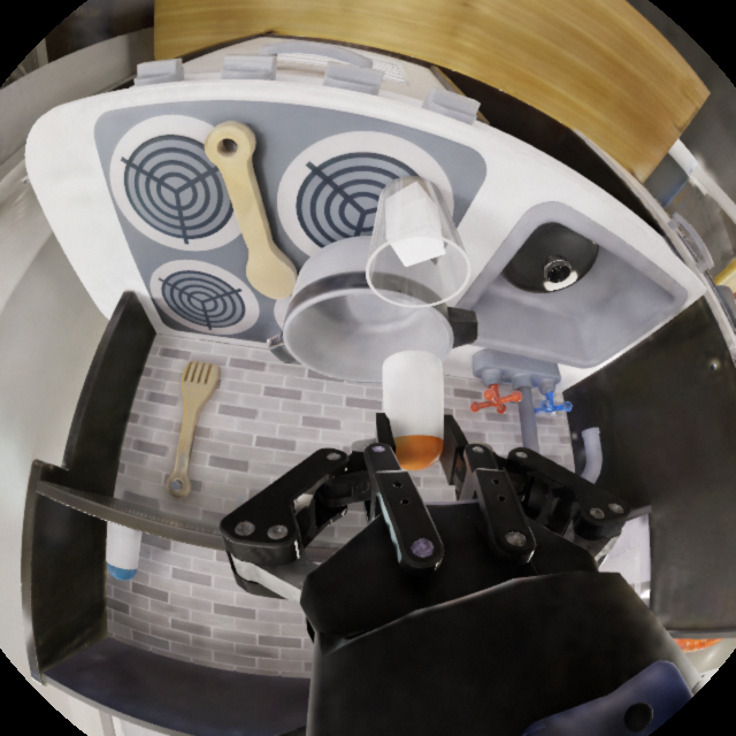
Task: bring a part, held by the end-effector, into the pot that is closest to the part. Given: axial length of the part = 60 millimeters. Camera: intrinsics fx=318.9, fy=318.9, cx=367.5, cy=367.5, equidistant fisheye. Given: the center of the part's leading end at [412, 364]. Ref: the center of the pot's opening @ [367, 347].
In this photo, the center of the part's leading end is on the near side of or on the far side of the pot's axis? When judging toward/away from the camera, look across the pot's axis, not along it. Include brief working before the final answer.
Leading end at [412, 364], pot at [367, 347]
Gap along the axis ≈ 33.8 mm
Pushed straight in, it lands at [410, 317]
Its miss has a component of 30.8 px to the near side
Scale that way ≈ 0.82 px/mm
Offset = 30.8 / 0.82 = 37.6 mm
Answer: near side
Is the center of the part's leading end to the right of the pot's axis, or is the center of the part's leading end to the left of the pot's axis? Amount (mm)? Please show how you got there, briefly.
Leading end at [412, 364], pot at [367, 347]
Gap along the axis ≈ 33.8 mm
Pushed straight in, it lands at [410, 317]
Its miss has a component of 42.1 px right
Scale that way ≈ 1.48 px/mm
Offset = 42.1 / 1.48 = 28.4 mm
Answer: 28.4 mm right
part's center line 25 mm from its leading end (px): [413, 405]
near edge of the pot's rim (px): [362, 294]
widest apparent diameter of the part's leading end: 59 px
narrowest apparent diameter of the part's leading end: 28 px
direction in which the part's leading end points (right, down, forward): [0.03, -0.88, 0.47]
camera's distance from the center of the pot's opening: 23.2 cm
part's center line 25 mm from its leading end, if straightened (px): [413, 405]
